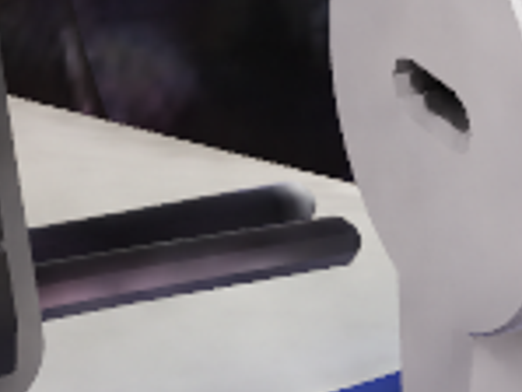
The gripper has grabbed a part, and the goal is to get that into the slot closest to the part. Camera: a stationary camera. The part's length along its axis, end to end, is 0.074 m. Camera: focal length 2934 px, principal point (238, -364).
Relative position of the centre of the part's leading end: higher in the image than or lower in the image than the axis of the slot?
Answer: lower
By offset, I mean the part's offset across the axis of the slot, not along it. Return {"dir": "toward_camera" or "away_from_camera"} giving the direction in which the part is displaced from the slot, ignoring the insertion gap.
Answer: {"dir": "away_from_camera"}
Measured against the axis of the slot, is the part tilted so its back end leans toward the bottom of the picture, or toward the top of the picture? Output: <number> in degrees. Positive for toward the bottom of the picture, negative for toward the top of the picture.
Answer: -2
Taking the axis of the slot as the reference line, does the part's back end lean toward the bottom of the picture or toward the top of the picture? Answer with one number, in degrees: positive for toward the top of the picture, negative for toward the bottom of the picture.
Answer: +2
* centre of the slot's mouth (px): (431, 104)
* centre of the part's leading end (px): (334, 219)
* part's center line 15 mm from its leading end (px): (161, 249)
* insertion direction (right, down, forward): [0.91, -0.12, 0.40]
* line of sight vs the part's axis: 65°
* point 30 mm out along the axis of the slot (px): (81, 175)
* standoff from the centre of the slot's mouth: 8 mm
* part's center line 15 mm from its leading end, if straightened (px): (161, 257)
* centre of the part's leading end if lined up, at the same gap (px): (337, 123)
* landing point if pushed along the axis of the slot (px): (427, 198)
